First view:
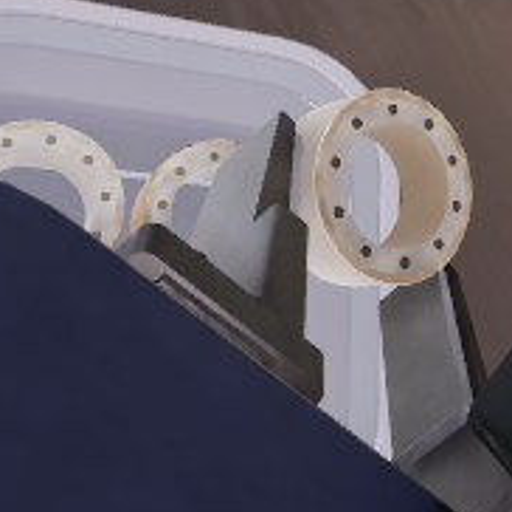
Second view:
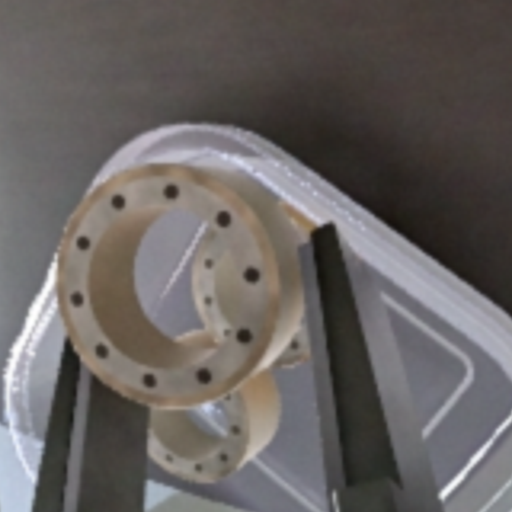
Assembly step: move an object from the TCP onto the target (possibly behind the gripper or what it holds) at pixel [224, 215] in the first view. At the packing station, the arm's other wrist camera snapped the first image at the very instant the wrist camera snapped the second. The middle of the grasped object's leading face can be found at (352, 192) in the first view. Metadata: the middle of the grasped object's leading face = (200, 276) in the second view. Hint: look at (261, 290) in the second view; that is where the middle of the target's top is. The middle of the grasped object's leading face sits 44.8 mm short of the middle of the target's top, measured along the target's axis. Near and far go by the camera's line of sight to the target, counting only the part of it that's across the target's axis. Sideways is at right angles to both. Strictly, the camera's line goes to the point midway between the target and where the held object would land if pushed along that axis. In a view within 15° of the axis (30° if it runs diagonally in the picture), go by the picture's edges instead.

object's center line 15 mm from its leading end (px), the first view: (390, 186)
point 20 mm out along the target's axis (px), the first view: (246, 200)
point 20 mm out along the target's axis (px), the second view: (220, 308)
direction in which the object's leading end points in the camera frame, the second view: [0.32, 0.09, 0.94]
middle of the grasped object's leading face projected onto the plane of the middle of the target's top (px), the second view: (300, 239)
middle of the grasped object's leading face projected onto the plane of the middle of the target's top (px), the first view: (286, 227)

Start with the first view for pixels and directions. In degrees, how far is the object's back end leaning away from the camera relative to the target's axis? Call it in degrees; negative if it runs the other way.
5

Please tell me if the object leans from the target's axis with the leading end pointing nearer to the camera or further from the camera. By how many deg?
nearer, 5 degrees

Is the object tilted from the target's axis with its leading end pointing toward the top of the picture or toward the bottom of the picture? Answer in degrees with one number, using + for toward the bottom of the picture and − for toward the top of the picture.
-10

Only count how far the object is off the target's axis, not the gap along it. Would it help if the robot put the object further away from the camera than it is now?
No

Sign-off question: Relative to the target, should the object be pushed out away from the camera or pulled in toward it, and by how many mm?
In toward the camera, 13.1 mm
